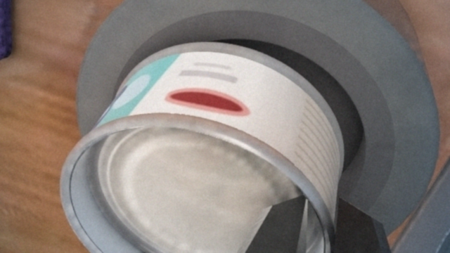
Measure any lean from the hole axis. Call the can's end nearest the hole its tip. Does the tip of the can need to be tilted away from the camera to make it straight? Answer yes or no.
yes
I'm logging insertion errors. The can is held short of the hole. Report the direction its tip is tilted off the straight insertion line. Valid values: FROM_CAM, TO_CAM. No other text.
TO_CAM
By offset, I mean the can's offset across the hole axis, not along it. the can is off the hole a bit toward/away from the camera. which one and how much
toward, 1.6 mm
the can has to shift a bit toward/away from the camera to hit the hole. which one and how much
away, 1.6 mm
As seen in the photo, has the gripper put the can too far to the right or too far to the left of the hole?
It has put it too far to the left.
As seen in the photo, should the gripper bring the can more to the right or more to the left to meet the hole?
It should bring it more to the right.
